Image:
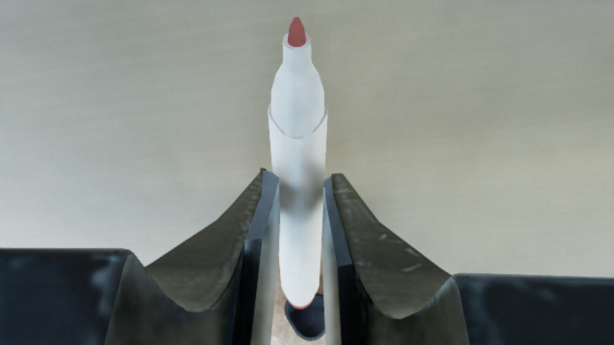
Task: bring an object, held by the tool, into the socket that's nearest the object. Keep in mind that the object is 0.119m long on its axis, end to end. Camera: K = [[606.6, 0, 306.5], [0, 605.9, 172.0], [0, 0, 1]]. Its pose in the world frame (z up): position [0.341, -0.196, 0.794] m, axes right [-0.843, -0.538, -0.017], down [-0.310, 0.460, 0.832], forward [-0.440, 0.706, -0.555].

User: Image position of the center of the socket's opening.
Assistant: (310,314)
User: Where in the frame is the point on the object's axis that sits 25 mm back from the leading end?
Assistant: (299,261)
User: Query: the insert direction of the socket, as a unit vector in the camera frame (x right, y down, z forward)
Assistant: [-0.06, 0.55, 0.83]
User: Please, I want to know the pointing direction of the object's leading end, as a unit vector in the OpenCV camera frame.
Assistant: [0.00, 0.56, 0.83]
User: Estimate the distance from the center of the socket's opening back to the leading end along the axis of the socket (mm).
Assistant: 4
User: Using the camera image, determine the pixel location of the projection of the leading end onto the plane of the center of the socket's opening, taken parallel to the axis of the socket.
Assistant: (299,299)
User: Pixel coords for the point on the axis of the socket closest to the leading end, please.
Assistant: (310,310)
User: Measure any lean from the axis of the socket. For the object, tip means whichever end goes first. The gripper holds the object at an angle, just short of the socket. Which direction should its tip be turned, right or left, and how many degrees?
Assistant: Left, 3 degrees
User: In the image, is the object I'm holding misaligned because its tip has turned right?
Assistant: Yes
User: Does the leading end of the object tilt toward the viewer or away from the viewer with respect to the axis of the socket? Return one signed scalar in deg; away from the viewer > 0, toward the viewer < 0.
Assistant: 0
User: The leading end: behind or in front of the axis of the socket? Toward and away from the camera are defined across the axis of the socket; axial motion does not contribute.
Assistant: behind
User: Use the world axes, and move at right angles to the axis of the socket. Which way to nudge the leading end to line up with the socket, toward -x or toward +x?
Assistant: -x
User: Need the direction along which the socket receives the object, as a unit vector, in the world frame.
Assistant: [-0.49, 0.87, 0.00]
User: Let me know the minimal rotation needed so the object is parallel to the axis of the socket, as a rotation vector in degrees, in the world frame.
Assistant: [-1, 0, -3]
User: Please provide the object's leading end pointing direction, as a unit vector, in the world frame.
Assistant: [-0.53, 0.84, 0.01]
